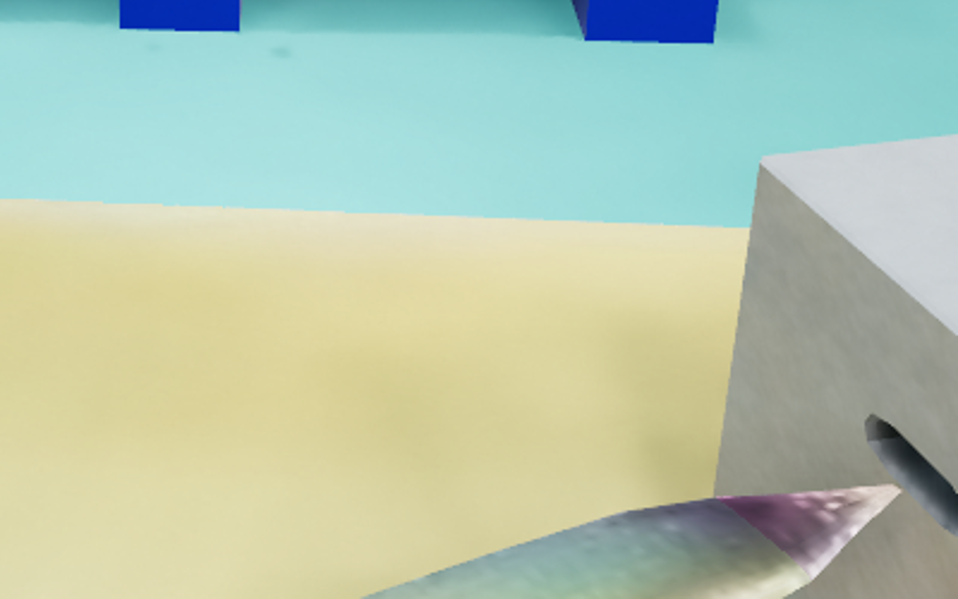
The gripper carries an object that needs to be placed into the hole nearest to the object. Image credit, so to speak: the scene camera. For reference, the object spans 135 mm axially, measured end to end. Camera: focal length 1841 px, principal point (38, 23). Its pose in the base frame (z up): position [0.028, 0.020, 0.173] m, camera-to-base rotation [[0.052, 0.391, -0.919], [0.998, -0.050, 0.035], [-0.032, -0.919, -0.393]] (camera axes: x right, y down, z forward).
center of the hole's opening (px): (916, 475)
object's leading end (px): (897, 487)
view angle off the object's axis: 51.0°
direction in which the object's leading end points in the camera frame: [0.92, -0.19, 0.33]
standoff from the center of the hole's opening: 1.7 mm
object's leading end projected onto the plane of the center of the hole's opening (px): (915, 485)
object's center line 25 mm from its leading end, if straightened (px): (624, 525)

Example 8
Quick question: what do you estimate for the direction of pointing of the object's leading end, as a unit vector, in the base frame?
[-0.33, 0.94, 0.02]

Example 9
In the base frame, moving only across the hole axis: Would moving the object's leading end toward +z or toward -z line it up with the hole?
+z

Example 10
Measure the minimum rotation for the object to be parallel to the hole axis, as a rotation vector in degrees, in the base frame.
[-1, 0, -13]

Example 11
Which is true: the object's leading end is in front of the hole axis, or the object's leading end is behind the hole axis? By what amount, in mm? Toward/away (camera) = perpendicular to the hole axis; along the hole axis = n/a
behind, 0.6 mm

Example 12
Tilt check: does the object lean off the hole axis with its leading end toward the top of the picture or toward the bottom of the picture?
up

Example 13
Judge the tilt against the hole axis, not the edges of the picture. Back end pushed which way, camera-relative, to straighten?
Away from the camera.

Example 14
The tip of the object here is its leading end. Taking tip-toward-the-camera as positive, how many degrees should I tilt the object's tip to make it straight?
9.1 degrees
